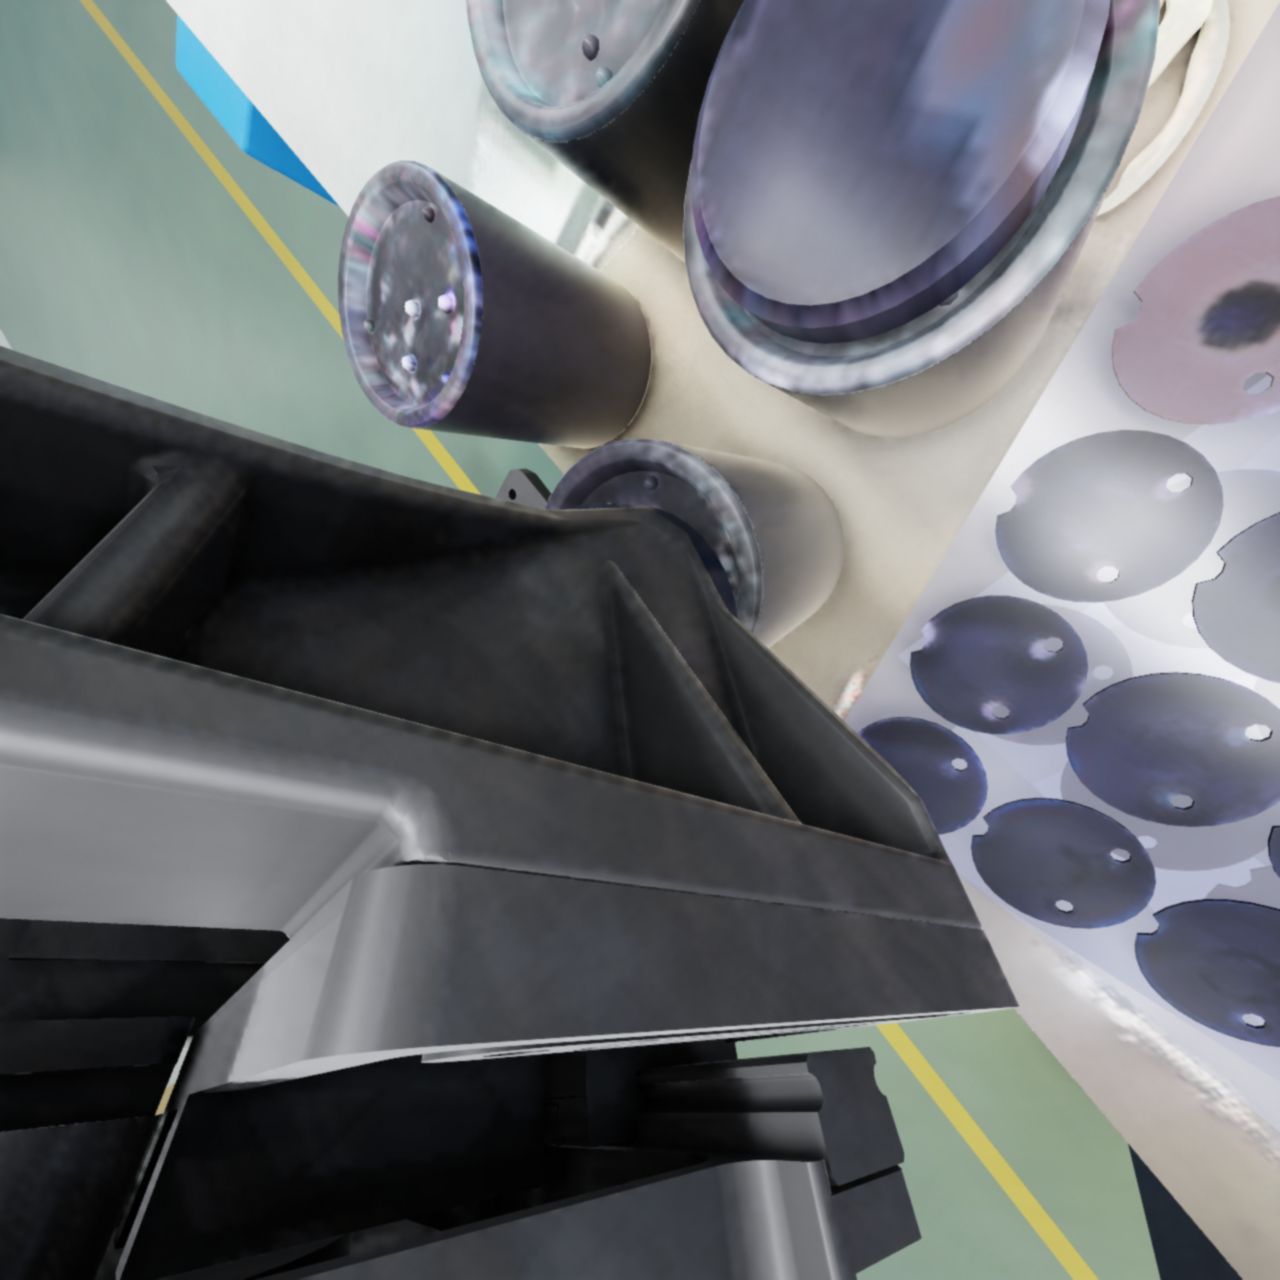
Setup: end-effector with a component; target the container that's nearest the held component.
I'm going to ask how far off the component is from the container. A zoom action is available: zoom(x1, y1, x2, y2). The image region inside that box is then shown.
zoom(390, 290, 900, 800)
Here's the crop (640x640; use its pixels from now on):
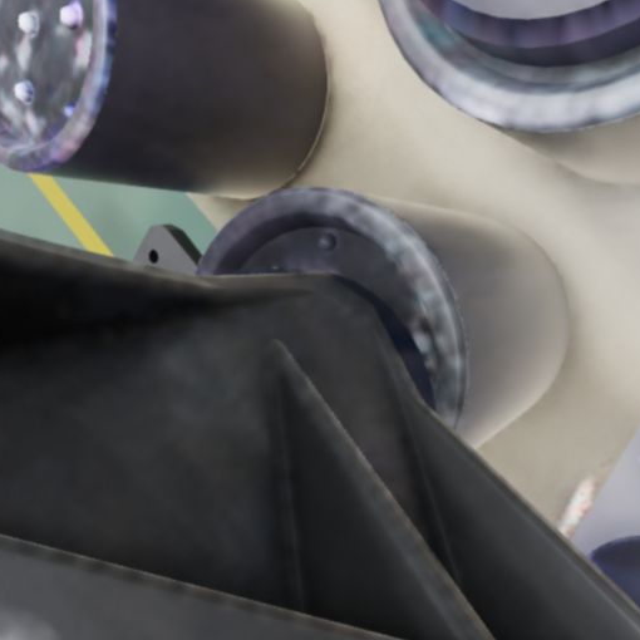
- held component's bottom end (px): [304, 415]
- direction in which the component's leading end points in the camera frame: [0.57, -0.19, 0.80]

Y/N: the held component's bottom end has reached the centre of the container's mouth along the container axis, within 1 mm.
no
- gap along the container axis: 6 mm
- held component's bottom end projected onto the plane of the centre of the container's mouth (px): [319, 410]
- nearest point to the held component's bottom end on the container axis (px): [284, 370]

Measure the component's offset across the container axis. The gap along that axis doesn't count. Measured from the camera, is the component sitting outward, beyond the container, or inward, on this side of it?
Inward

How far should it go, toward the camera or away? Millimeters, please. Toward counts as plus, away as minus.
-2 mm

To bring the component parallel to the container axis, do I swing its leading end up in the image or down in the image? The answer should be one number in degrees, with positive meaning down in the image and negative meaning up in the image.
-3
